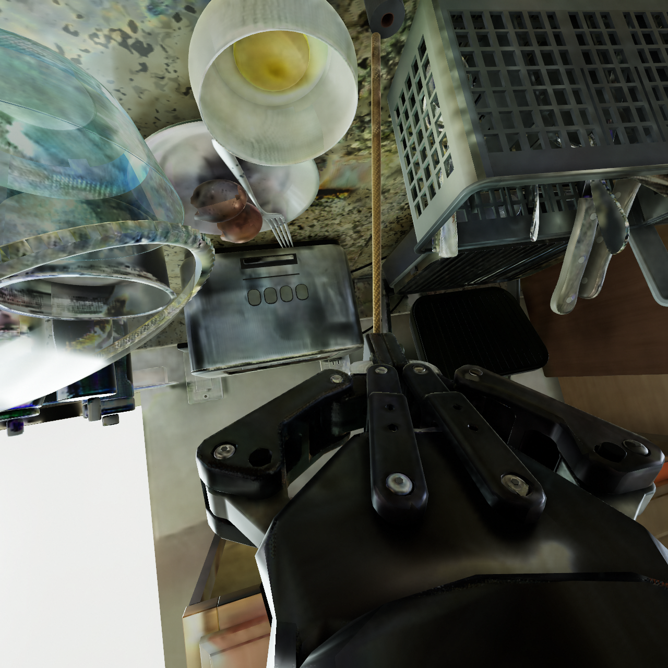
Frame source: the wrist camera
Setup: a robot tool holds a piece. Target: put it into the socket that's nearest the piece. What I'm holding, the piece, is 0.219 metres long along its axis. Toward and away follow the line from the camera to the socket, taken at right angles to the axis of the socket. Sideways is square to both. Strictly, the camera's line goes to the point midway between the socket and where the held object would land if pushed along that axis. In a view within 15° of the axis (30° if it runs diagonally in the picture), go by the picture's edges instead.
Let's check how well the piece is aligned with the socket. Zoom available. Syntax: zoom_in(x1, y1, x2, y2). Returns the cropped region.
zoom_in(320, 0, 420, 100)
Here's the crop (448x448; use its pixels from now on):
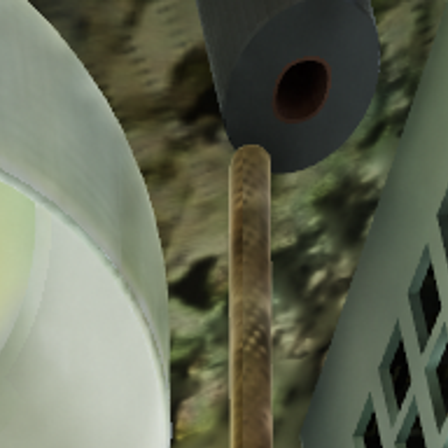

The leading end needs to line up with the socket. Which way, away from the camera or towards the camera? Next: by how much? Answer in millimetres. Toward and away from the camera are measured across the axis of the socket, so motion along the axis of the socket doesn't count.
3.7 mm away

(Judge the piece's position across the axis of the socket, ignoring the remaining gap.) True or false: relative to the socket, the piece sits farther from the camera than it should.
False

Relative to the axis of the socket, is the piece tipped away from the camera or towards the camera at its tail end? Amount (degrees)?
0 degrees

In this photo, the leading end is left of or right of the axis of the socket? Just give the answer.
Left

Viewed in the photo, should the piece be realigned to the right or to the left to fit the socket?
Right
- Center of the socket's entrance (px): x=301, y=90
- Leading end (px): x=249, y=160
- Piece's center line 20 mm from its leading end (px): x=250, y=305
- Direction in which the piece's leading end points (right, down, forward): [0.00, -1.00, 0.07]
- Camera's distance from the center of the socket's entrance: 26.5 cm
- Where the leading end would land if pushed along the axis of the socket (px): x=235, y=97
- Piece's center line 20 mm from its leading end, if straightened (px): x=279, y=292
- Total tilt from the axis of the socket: 11 degrees
